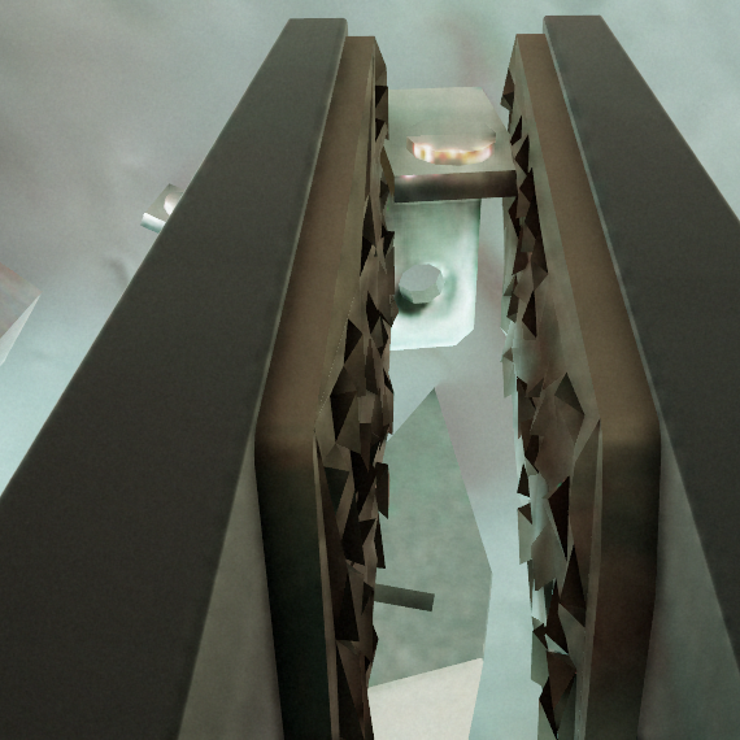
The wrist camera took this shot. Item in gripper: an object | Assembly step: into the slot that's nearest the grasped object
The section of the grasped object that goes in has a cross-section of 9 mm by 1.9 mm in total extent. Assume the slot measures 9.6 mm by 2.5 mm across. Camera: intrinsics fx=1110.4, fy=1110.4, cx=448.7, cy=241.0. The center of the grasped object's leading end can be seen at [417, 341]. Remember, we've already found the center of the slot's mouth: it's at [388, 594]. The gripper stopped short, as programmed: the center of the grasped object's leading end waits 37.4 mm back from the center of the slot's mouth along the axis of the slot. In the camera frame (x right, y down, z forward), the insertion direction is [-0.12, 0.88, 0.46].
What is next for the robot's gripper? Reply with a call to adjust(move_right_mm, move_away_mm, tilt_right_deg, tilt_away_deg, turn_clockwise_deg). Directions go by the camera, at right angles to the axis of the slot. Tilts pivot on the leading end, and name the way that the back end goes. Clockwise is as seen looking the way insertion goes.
adjust(0.4, 8.4, 5, 1, 18)

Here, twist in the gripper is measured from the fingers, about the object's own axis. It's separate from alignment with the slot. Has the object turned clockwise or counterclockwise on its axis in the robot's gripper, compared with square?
counterclockwise

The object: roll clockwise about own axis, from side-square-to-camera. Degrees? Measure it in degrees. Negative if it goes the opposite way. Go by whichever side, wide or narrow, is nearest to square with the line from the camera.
-11

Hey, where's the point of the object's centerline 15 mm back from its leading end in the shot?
[422, 179]

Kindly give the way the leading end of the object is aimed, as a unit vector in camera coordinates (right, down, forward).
[-0.04, 0.88, 0.48]

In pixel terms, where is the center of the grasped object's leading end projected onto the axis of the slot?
[429, 292]

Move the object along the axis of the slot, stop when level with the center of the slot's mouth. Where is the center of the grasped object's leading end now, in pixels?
[375, 657]

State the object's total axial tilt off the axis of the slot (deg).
5
